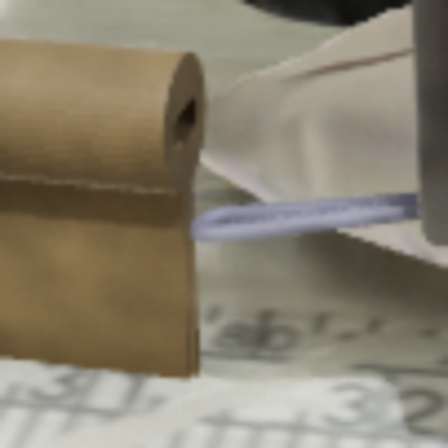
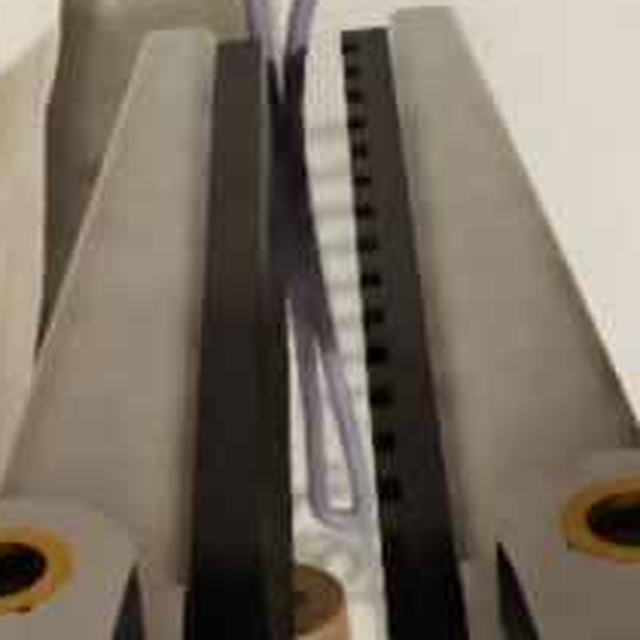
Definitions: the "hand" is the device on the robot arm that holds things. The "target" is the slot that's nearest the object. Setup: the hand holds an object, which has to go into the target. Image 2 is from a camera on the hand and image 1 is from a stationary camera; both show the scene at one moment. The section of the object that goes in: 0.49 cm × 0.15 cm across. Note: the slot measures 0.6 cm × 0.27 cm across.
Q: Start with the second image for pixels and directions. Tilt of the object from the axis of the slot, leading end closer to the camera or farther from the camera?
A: Farther

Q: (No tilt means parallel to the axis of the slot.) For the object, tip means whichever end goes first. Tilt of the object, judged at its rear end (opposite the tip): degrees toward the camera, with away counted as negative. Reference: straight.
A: 11°

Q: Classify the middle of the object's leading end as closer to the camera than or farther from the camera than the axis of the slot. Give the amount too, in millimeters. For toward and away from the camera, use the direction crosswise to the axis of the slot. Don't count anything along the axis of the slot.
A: Farther, 5.8 mm

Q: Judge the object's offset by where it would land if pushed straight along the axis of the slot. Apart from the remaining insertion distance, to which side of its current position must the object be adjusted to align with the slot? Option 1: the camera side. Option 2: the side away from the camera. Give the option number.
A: 1

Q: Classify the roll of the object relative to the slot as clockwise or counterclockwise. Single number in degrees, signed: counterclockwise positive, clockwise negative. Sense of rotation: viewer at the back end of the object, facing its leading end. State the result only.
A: 0

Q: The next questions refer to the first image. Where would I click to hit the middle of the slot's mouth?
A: x=185, y=123

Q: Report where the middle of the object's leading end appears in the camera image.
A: x=191, y=227

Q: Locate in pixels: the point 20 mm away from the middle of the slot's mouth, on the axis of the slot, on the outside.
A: x=431, y=144

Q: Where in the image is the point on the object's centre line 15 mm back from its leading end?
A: x=374, y=211

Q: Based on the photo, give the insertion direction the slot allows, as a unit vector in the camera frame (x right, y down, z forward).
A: [-0.97, -0.10, 0.22]

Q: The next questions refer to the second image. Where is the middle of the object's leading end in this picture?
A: x=345, y=527

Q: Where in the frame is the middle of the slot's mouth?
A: x=266, y=602

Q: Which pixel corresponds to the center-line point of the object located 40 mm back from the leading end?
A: x=282, y=60

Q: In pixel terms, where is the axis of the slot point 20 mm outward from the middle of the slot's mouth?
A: x=233, y=356

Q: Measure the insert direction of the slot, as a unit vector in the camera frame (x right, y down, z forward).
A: [0.12, 0.89, 0.45]

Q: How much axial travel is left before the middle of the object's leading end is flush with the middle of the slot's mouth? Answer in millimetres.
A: 2.1 mm

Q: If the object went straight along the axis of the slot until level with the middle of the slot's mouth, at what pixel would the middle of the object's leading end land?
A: x=348, y=551

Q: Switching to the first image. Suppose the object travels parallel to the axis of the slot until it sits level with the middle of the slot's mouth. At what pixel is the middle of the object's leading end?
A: x=166, y=224
